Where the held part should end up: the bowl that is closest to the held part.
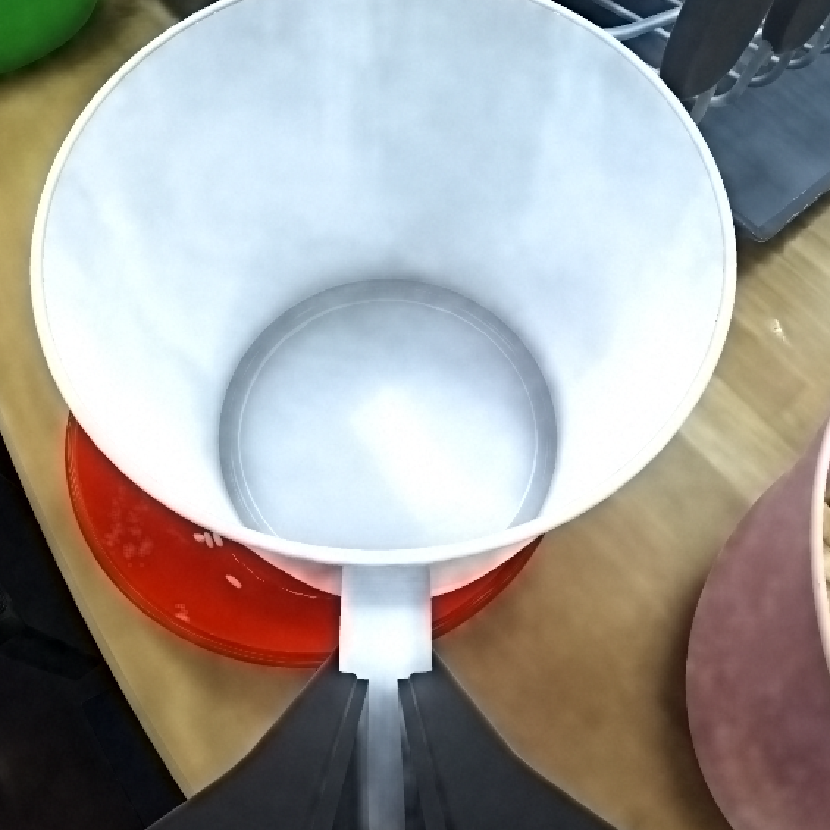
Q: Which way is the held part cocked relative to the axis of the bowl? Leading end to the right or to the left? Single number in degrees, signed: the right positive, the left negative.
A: 1.8
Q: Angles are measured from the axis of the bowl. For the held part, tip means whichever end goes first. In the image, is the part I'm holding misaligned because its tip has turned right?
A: Yes
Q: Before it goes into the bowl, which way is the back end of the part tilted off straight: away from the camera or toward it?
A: The back end is tilted 12.3° toward the camera.
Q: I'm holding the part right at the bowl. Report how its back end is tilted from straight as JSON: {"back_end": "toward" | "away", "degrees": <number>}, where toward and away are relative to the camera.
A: {"back_end": "toward", "degrees": 12.3}
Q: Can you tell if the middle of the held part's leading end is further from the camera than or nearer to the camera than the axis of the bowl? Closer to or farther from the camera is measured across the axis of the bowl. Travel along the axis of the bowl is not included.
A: Nearer
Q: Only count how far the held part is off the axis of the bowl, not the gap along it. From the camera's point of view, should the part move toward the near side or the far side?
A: Toward the far side.
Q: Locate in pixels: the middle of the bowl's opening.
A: (310, 414)
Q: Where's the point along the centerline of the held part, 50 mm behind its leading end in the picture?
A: (384, 319)
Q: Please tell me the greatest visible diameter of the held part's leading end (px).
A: 326 px
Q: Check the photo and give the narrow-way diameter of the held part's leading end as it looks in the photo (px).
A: 309 px
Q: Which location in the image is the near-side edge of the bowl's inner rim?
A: (328, 656)
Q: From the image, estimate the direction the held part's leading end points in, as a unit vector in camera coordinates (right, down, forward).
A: [-0.04, 0.40, 0.91]
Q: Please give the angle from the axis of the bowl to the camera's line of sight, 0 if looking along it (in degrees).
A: 31.9°
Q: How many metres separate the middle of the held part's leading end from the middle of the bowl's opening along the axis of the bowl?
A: 0.009 m
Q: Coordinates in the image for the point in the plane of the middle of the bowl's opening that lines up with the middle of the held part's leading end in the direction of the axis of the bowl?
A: (387, 455)
